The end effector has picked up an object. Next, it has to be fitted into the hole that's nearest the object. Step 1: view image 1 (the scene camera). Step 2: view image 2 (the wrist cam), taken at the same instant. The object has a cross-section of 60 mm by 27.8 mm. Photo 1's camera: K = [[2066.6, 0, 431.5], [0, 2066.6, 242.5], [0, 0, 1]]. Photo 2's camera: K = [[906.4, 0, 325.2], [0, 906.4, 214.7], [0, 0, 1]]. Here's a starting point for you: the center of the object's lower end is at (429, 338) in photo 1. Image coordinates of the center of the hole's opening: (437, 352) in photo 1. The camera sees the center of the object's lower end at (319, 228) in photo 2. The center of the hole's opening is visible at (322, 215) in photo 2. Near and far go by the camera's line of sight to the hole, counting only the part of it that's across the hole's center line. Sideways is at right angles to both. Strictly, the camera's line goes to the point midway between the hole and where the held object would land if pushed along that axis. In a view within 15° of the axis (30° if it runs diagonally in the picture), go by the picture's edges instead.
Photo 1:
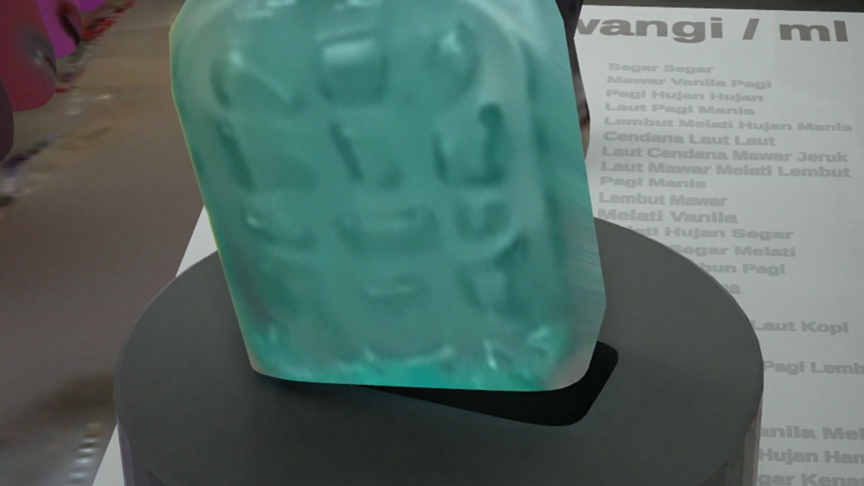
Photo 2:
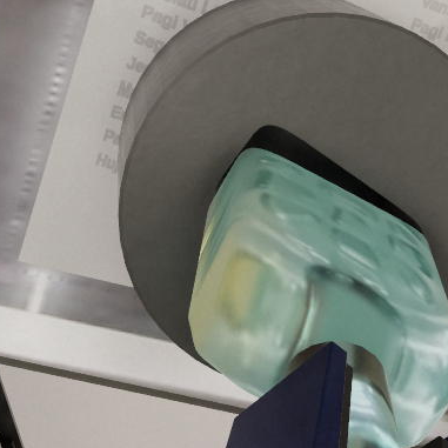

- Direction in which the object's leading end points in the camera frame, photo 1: [0.17, 0.79, 0.59]
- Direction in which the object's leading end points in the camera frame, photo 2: [-0.04, -0.40, 0.92]
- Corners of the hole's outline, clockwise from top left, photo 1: (317, 279), (629, 345), (573, 435), (246, 360)

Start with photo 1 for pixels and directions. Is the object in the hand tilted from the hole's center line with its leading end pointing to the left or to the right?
Right

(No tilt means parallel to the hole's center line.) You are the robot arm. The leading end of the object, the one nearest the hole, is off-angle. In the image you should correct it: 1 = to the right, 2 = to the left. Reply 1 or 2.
2

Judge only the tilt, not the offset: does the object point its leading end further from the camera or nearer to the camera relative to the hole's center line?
Further

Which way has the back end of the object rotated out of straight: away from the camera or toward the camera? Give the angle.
Toward the camera, 6.1°

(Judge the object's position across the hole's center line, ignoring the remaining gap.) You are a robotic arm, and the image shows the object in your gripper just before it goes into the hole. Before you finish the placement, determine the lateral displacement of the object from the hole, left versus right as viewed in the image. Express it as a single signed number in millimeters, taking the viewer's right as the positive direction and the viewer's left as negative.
-1.4 mm

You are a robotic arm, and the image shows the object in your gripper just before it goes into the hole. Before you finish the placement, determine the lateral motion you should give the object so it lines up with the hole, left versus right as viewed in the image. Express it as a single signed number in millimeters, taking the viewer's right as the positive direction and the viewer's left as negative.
+1.4 mm
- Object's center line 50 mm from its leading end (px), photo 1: (375, 98)
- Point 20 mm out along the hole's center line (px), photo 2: (338, 240)

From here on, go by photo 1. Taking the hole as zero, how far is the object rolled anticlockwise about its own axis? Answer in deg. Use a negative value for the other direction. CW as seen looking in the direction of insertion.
7.8

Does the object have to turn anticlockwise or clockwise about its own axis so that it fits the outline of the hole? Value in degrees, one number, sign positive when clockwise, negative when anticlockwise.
7.8
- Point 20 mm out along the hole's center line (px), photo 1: (435, 254)
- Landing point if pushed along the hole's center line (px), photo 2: (316, 222)

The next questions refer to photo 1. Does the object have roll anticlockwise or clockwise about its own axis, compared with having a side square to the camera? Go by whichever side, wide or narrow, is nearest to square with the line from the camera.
Clockwise
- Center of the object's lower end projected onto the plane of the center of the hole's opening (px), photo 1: (429, 360)
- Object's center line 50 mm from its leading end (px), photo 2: (327, 318)

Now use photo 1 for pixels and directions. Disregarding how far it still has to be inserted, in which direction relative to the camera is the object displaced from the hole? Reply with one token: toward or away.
toward

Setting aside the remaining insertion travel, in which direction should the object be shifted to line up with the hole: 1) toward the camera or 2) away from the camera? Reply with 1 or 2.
2
